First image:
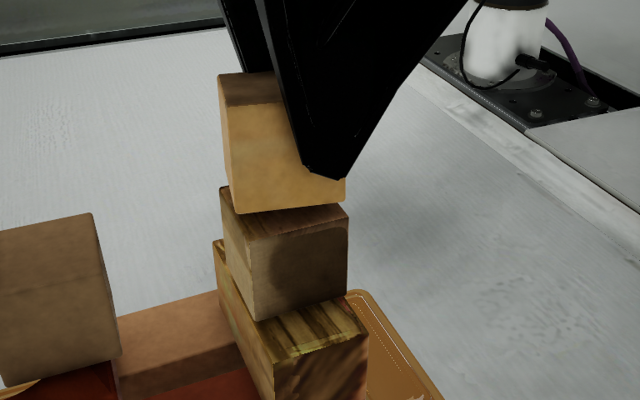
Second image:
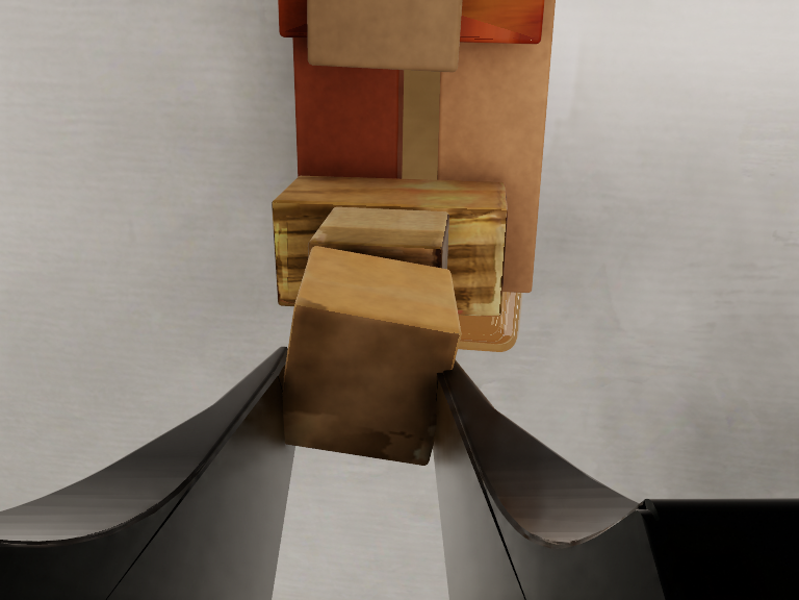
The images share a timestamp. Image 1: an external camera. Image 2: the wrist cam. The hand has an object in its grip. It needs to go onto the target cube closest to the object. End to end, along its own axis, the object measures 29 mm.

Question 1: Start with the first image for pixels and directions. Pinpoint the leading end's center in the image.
(282, 185)
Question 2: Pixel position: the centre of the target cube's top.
(281, 200)
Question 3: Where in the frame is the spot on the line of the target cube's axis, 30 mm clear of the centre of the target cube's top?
(276, 102)
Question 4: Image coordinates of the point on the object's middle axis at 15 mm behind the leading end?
(279, 135)
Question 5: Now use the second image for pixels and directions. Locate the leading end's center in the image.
(370, 318)
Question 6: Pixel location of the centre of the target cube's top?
(374, 308)
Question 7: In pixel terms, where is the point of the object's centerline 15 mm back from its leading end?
(367, 352)
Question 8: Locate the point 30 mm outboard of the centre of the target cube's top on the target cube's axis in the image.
(350, 373)
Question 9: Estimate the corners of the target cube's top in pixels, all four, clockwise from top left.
(305, 241), (443, 247), (438, 372), (310, 364)
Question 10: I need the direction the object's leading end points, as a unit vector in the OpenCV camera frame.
[0.00, -0.42, 0.91]
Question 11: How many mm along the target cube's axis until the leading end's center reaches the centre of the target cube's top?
4.7 mm
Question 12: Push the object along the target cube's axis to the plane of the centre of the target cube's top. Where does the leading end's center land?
(373, 310)
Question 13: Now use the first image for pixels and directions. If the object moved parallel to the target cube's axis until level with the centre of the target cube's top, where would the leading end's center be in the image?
(283, 200)
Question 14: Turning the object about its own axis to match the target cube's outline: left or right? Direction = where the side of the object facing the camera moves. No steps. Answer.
right
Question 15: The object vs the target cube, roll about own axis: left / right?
left
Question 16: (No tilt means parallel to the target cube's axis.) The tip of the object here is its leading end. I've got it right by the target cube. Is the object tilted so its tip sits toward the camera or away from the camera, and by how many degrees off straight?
Tip toward the camera, 7°
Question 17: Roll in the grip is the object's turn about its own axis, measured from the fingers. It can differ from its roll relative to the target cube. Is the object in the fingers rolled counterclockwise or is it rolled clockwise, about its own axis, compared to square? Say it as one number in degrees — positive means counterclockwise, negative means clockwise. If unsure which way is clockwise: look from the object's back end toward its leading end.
-11
